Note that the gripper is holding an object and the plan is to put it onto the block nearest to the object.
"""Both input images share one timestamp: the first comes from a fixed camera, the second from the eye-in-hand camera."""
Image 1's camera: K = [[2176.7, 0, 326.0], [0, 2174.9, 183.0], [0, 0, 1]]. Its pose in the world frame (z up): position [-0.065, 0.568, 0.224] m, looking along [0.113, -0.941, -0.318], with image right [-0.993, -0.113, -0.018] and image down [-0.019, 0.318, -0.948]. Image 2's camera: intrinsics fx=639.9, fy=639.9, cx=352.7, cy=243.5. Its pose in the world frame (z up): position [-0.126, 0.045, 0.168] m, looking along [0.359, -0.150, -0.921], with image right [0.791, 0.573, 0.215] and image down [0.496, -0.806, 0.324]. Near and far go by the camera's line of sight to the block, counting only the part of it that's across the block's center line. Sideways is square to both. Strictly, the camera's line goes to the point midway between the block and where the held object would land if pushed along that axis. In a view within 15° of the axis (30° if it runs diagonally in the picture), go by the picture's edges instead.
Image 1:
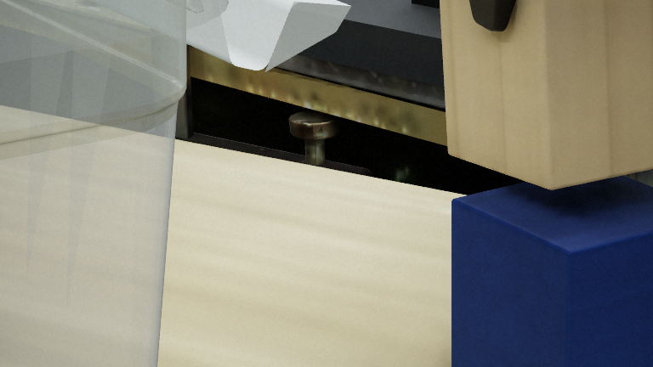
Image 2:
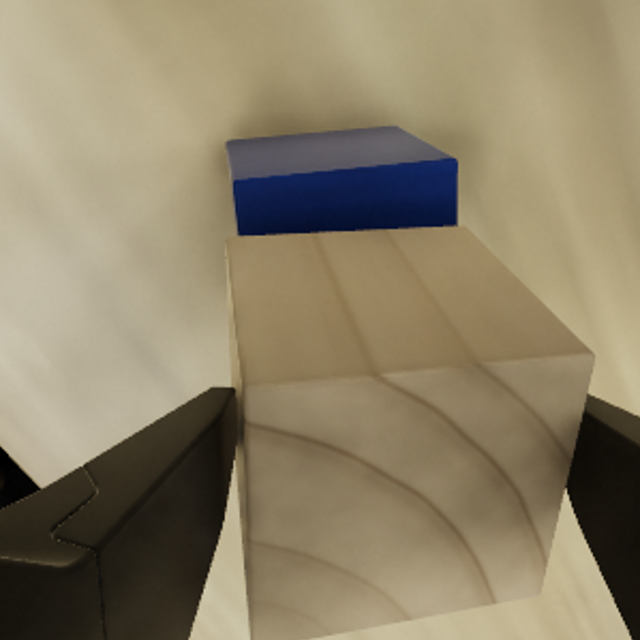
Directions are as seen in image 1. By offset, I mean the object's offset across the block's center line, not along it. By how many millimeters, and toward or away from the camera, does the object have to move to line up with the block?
10.3 mm toward the camera.

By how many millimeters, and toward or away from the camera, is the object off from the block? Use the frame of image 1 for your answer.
10.3 mm away from the camera.

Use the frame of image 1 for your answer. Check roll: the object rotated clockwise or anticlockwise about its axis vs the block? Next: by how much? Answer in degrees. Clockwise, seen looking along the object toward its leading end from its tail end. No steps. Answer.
Clockwise, 4°

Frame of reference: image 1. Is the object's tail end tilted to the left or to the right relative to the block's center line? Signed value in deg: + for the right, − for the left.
-3

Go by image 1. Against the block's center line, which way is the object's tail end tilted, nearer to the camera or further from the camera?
Further

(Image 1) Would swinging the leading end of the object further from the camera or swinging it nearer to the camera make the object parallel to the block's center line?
Further
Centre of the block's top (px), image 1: [584, 205]
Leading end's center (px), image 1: [577, 156]
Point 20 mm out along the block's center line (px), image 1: [586, 133]
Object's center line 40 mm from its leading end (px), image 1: [571, 9]
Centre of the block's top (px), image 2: [355, 276]
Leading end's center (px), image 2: [346, 335]
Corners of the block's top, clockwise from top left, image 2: [230, 180], [460, 157], [458, 357], [255, 390]
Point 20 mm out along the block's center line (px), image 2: [376, 312]
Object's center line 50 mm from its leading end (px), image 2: [415, 507]
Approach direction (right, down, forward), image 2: [-0.21, -0.32, 0.92]
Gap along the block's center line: 10.5 mm
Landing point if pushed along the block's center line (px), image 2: [337, 315]
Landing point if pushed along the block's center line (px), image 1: [576, 192]
